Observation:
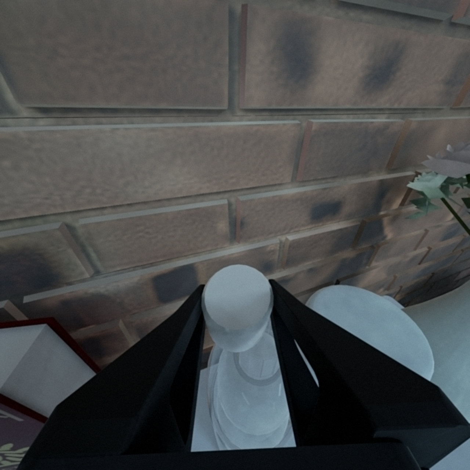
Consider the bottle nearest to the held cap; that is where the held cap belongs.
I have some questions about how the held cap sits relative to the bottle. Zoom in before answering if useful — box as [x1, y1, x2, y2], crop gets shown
[140, 230, 320, 410]
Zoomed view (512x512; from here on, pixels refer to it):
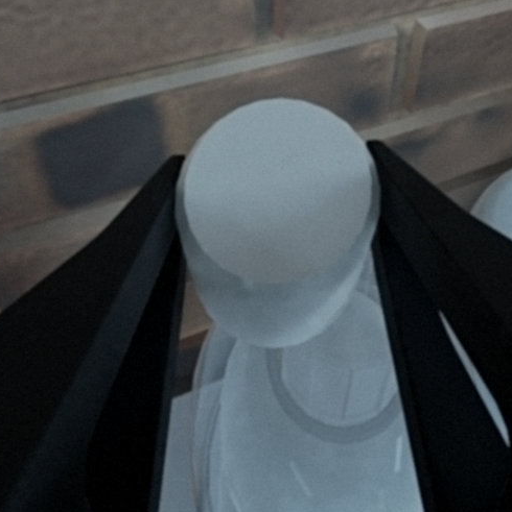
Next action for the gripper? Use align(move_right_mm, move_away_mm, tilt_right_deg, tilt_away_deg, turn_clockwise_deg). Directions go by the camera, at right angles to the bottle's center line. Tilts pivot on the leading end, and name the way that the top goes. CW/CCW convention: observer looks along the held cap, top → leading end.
align(16.0, 0.4, -1, 12, 0)
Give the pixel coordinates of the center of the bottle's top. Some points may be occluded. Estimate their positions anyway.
[347, 291]
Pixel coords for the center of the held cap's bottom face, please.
[277, 245]
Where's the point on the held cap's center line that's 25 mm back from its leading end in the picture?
[277, 192]
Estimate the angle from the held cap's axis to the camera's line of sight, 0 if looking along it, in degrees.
20.2°
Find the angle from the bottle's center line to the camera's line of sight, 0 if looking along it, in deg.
29.2°
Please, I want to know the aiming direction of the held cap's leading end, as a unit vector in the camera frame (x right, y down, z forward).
[0.00, 0.68, 0.73]
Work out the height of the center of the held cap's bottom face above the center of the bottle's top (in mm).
14.7 mm
